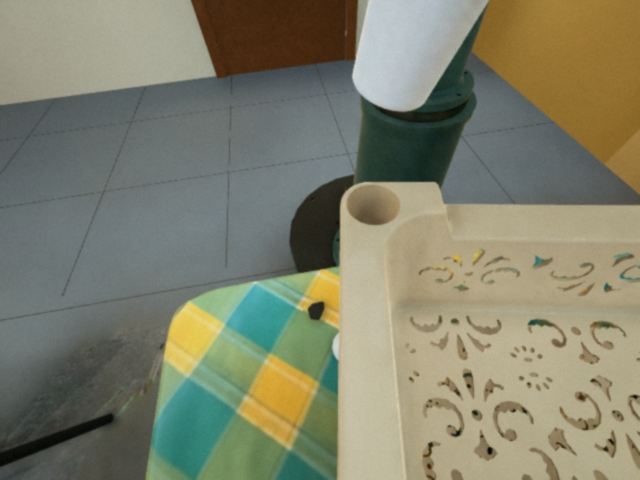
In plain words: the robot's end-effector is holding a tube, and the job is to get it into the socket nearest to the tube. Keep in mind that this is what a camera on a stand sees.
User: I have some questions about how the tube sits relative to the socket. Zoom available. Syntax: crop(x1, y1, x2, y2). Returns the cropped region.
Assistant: crop(240, 40, 520, 320)
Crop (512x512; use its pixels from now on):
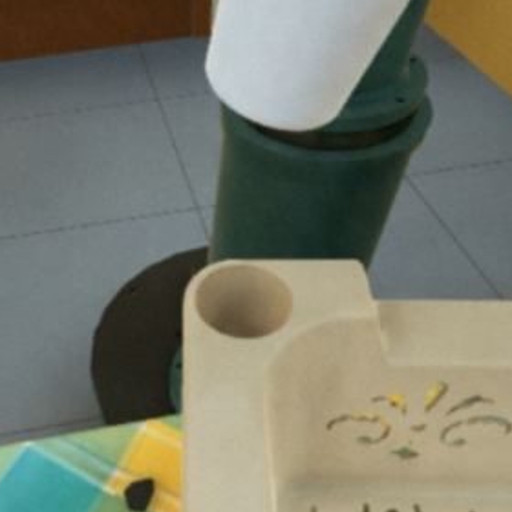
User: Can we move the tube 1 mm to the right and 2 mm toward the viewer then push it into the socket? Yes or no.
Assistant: No. That move goes the wrong way. Tilt the tube's back end 14° to the left and 4° away from the viewer, pivoting on its lower end. Move the tube 1 mm to the right and 2 mm away from the viewer. Then guide it straight in.
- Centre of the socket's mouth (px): (243, 299)
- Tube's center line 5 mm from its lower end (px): (292, 36)
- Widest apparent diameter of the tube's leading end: 143 px
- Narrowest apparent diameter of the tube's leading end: 81 px
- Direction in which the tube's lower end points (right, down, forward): [-0.17, 0.46, 0.87]
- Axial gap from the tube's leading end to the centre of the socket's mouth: 36 mm
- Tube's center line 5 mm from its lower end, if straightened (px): (280, 32)
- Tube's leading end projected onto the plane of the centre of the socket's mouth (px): (239, 306)
